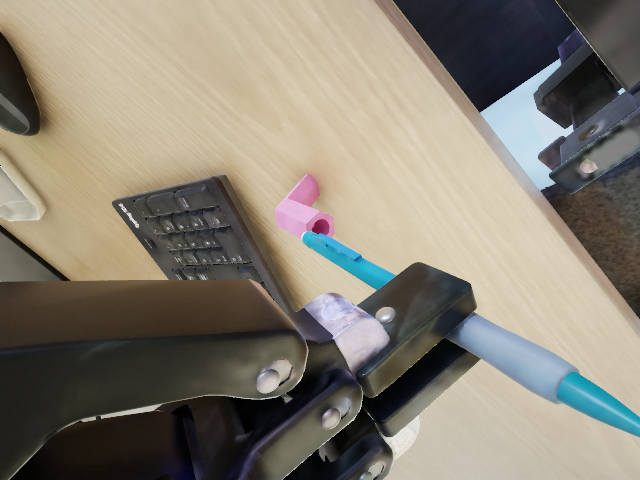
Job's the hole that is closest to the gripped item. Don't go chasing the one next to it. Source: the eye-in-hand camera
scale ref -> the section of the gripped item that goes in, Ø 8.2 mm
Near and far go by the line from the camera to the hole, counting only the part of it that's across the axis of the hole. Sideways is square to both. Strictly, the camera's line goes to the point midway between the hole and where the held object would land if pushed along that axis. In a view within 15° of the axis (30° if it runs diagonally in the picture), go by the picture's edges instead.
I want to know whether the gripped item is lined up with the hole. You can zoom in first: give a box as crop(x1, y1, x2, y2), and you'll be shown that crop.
crop(250, 180, 350, 280)
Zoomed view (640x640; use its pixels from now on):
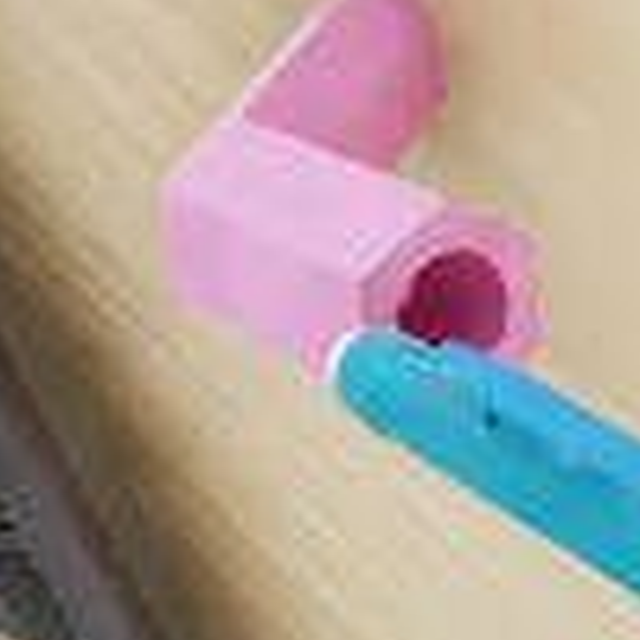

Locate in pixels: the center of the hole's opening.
(453,315)

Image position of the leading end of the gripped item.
(360,364)

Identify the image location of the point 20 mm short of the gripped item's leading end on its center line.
(464,424)

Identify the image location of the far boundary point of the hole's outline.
(500,340)

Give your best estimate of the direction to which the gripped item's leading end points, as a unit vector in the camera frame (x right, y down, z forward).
[-0.43, -0.23, 0.87]

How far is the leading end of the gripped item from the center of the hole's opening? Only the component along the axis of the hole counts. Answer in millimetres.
1.2 mm

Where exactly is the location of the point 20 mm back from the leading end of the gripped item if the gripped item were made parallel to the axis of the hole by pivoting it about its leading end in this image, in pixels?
(493,434)

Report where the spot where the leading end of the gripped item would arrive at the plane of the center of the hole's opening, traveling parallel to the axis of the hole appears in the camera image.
(353,360)

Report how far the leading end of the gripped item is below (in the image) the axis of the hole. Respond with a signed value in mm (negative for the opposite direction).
7.2

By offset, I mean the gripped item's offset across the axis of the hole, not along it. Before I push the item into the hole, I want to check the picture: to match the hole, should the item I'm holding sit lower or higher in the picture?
higher

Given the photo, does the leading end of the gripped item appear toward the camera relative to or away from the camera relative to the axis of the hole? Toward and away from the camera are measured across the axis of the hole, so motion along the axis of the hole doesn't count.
Toward

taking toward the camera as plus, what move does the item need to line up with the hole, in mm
-7.3 mm

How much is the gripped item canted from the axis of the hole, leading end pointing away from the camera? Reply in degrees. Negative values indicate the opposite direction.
8

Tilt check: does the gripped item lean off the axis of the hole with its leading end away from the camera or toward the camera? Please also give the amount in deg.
Away, 8°

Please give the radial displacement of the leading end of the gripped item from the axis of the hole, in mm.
10.2 mm
